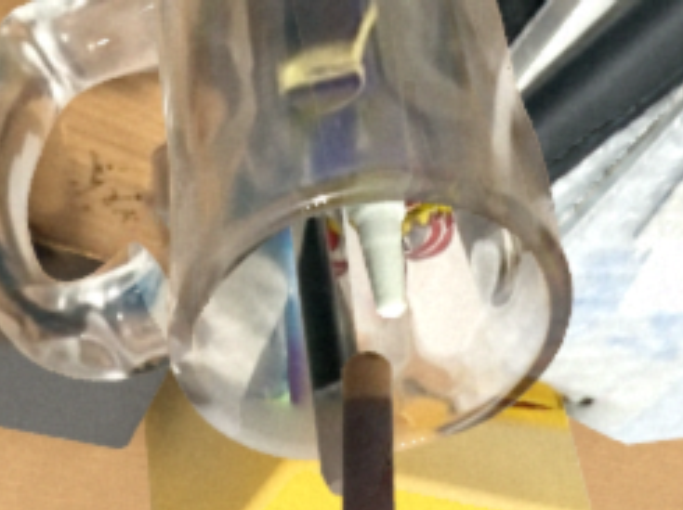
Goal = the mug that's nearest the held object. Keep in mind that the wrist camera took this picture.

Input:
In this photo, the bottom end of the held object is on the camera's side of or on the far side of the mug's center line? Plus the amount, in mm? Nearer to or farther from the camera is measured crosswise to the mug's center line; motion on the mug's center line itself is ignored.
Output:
camera's side, 15 mm

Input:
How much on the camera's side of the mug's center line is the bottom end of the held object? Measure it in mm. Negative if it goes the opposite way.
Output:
+15

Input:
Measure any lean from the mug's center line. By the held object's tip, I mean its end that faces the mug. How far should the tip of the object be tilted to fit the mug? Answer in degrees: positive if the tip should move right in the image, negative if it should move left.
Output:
-8°

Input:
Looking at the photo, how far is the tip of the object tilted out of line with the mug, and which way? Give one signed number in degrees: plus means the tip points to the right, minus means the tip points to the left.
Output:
8°
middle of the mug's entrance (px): (373, 353)
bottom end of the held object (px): (367, 362)
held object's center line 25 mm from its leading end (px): (367, 499)
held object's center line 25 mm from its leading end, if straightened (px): (391, 498)
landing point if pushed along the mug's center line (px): (355, 296)
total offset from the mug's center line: 15 mm
